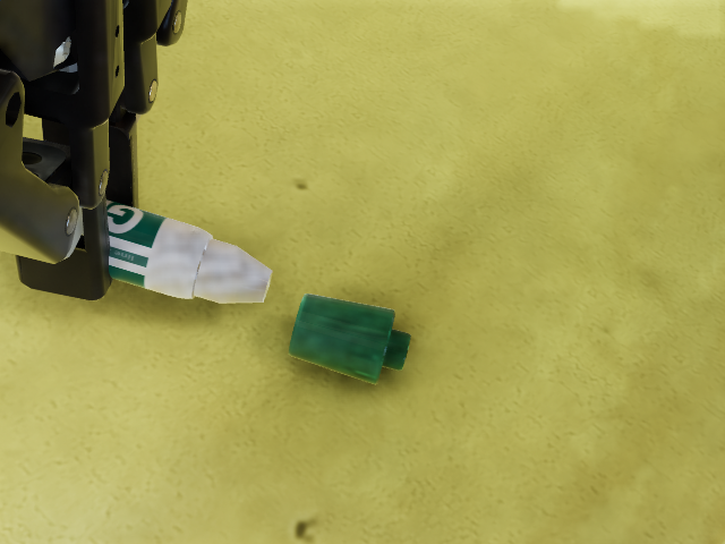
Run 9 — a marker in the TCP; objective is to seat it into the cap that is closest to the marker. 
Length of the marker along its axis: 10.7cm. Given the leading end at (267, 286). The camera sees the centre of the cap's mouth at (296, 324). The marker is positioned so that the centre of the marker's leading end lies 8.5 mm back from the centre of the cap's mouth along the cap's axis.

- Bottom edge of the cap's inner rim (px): (289, 352)
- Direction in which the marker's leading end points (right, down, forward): [0.96, 0.29, 0.01]
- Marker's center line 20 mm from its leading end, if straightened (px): (187, 265)
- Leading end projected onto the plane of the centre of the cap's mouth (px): (301, 295)

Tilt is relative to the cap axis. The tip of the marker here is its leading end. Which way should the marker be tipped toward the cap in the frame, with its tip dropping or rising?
rising

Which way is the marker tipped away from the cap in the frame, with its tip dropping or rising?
dropping

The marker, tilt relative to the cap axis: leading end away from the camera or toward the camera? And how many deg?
Away, 2 deg

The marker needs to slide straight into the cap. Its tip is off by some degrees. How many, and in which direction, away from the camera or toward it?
2 degrees, away from the camera.

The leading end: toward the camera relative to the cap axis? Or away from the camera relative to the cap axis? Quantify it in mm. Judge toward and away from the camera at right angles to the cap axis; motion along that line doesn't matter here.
Unclear from this view: somewhere between 14 mm toward and 2 mm away. A closer look or another angle would help.
